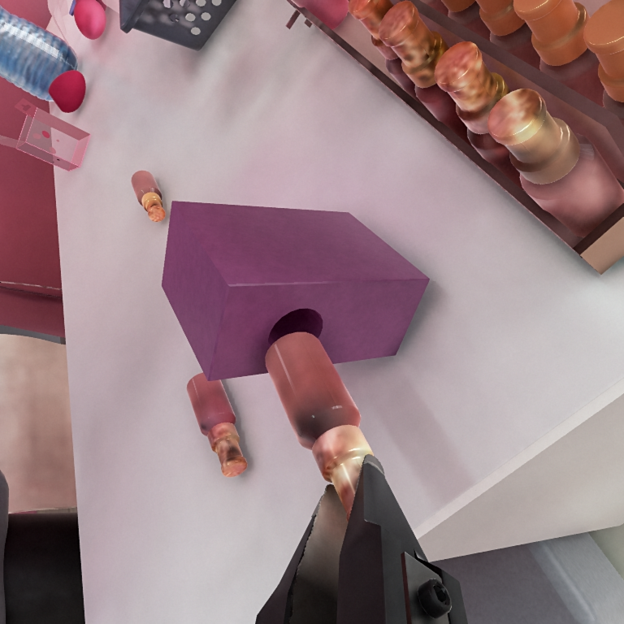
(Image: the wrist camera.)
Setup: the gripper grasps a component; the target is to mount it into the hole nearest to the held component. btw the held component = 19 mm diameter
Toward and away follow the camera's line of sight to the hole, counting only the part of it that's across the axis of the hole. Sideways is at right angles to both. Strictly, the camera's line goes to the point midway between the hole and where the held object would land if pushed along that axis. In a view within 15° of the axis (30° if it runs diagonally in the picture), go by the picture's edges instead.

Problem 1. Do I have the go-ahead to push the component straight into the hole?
Not yet. Tilt the component's tail end 7° right, pivoting on its leading end. Shift the component 5 mm right. Then push it straight in.
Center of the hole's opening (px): (296, 333)
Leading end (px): (291, 350)
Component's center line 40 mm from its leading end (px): (342, 455)
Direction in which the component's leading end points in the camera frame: [-0.36, -0.63, 0.68]
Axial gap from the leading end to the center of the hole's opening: 5 mm
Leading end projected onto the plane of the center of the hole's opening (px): (284, 341)
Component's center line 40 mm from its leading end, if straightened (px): (357, 444)
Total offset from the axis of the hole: 5 mm
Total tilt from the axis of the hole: 7°
